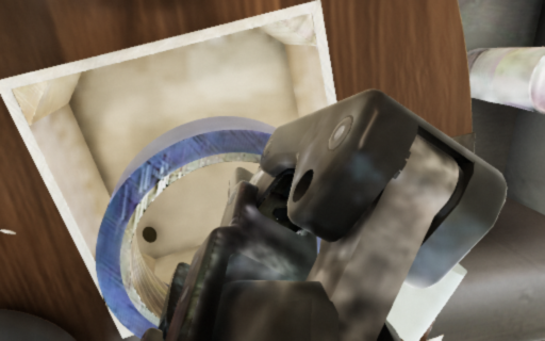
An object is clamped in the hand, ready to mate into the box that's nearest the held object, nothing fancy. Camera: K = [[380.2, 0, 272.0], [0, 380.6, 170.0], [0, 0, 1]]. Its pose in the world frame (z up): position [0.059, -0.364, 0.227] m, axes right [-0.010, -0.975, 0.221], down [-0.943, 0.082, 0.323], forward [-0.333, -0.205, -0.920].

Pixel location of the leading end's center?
(226,226)
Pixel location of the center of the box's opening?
(212,184)
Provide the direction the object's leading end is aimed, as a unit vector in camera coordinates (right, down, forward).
[-0.24, -0.32, 0.92]
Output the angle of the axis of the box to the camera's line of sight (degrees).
21 deg
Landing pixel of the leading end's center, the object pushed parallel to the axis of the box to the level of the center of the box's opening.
(223,212)
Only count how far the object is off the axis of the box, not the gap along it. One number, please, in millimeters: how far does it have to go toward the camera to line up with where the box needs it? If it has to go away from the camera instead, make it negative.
+15.2 mm
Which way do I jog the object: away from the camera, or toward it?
toward
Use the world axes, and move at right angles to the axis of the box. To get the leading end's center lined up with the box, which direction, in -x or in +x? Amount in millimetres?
+x, 14.7 mm
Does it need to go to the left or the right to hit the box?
left
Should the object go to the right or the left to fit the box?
It should go to the left.
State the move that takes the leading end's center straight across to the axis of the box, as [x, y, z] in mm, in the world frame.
[14.7, 4.2, 0.0]
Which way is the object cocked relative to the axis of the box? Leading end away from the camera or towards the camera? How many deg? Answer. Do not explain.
0 deg
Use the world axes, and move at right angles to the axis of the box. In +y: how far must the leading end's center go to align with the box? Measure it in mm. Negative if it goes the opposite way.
+4.2
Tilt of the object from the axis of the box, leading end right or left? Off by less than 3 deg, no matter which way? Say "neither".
neither
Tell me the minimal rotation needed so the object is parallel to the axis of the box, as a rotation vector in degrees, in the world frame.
[-1, 0, 0]
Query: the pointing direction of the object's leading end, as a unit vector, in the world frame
[0.00, 0.02, -1.00]
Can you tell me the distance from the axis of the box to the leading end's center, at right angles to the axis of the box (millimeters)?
15.3 mm
